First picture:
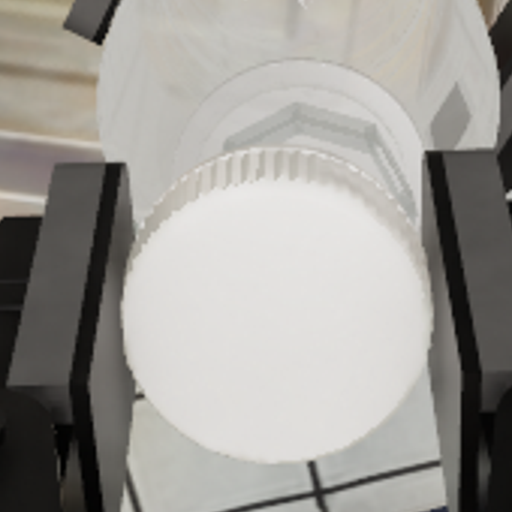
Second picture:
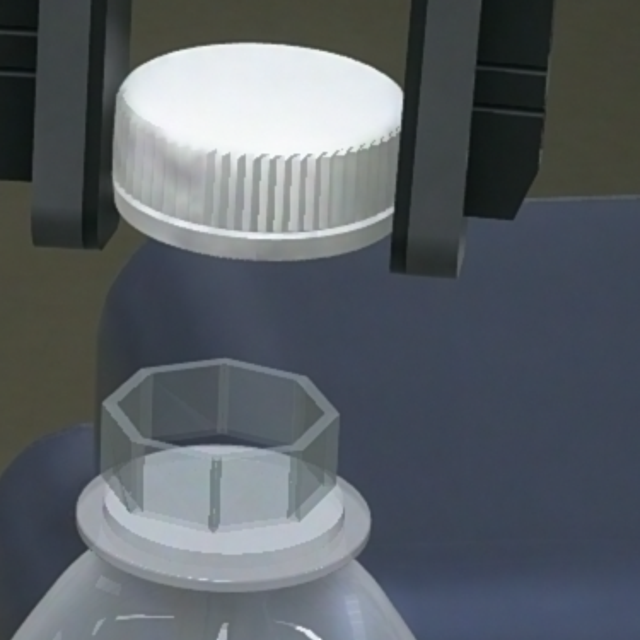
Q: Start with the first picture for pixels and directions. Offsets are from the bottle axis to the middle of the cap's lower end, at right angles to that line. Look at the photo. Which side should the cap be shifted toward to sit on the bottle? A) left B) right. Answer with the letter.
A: B
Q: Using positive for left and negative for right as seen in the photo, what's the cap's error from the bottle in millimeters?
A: +3.4 mm
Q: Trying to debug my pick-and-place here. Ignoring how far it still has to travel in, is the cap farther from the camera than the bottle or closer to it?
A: Closer
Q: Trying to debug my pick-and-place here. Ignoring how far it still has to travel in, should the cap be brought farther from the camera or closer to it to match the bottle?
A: Farther
